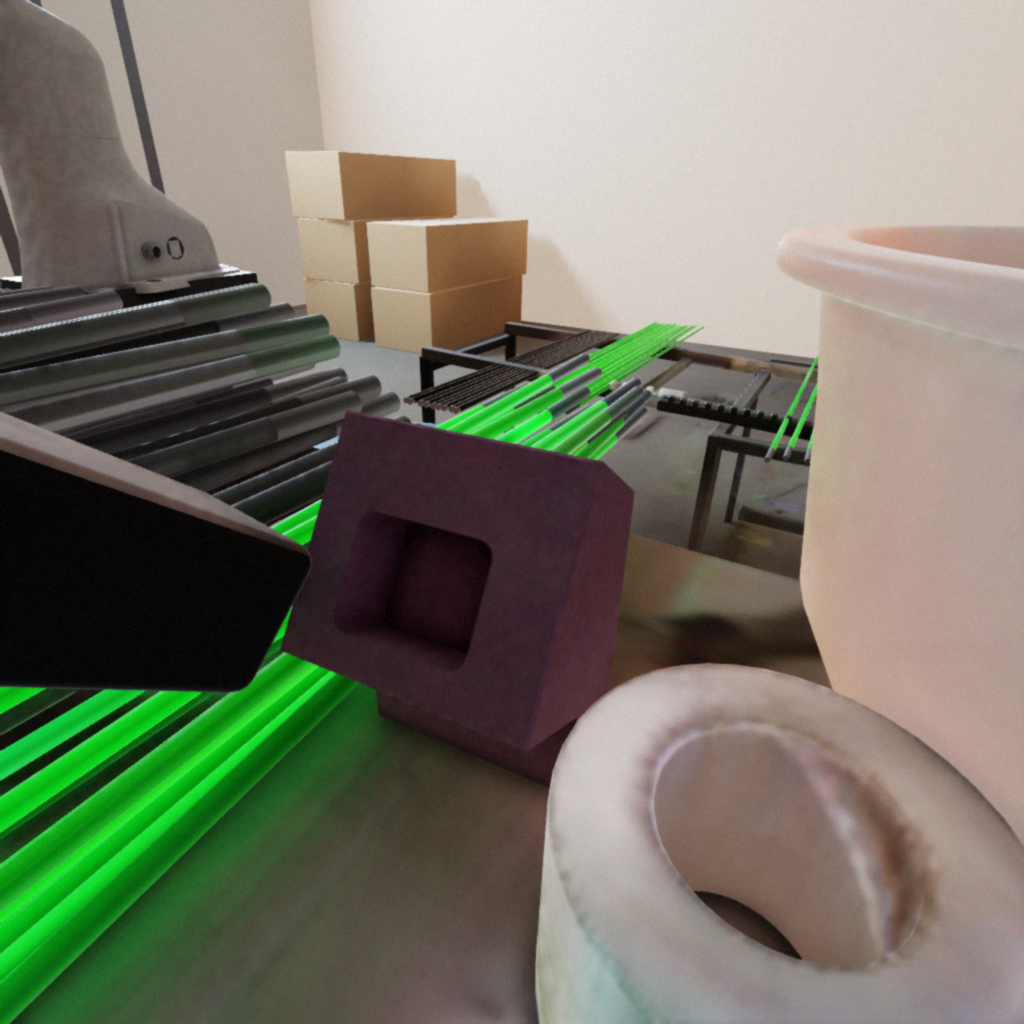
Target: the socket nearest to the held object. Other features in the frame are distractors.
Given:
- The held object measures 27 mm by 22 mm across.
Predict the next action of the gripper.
Swing the held object's back end 9° down in the image, pivoting on its leading end. Roll it 8° counterclockwise, as seen from its back end. Move the held object 0.8 mm up in the image and 15.5 mm closer to the camera. Then push it straight in.

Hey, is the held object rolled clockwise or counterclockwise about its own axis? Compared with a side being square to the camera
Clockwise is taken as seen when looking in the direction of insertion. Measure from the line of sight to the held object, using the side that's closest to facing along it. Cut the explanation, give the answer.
Clockwise
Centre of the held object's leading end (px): (229, 588)
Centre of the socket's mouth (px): (409, 587)
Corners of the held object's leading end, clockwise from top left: (209, 495), (324, 558), (252, 696), (143, 616)
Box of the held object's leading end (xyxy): [143, 495, 324, 696]
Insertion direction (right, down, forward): [0.36, 0.13, 0.93]
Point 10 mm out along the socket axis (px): (377, 586)
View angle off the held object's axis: 46°
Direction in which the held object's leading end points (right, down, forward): [0.34, 0.28, 0.90]
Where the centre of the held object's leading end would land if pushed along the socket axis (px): (336, 590)
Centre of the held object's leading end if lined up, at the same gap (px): (314, 584)
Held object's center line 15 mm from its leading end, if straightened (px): (136, 586)
